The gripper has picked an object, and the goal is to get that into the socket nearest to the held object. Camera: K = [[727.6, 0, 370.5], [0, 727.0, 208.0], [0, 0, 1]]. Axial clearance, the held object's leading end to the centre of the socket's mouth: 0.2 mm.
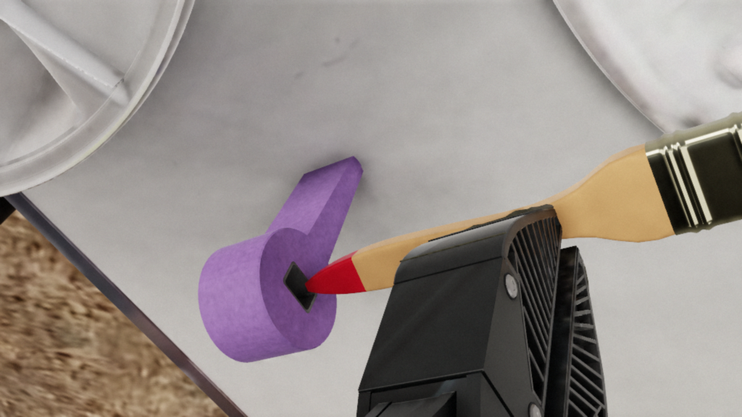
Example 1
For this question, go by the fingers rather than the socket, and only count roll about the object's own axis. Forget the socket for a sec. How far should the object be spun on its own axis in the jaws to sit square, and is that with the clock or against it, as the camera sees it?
17 degrees against the clock

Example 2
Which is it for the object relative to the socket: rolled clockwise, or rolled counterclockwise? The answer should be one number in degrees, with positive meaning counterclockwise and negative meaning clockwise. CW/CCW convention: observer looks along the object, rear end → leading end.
-17

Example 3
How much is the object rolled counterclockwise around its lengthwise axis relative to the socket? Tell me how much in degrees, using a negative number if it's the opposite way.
-17

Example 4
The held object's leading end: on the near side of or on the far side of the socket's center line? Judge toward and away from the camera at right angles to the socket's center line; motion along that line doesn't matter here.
Far side
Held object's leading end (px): (309, 285)
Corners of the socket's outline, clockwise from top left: (293, 263), (315, 292), (307, 311), (284, 281)
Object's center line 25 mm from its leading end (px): (377, 266)
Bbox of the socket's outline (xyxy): [284, 263, 315, 311]
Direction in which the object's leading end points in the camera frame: [-0.83, 0.27, 0.49]
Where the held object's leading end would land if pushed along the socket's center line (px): (308, 285)
